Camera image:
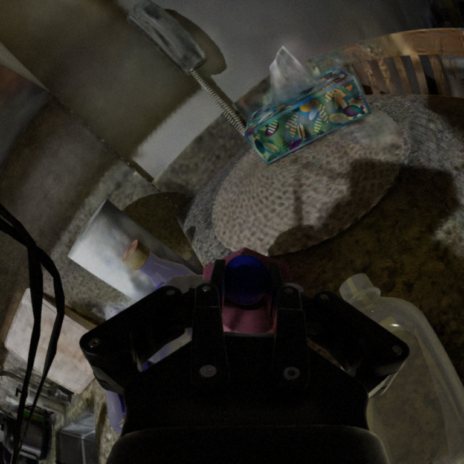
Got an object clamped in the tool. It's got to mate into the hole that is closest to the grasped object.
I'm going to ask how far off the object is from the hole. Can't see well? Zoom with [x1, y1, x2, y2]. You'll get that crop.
[190, 230, 300, 340]
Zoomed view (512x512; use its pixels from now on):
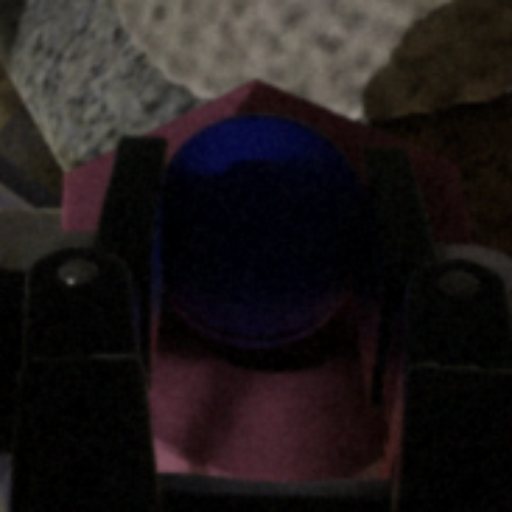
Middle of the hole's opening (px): [275, 272]
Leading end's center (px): [255, 256]
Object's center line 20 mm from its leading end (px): [262, 193]
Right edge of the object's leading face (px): [353, 273]
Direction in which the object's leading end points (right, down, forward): [0.00, 0.64, 0.77]
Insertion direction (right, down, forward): [-0.04, 0.66, 0.75]
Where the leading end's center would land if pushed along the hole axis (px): [252, 270]
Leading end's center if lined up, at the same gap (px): [278, 258]
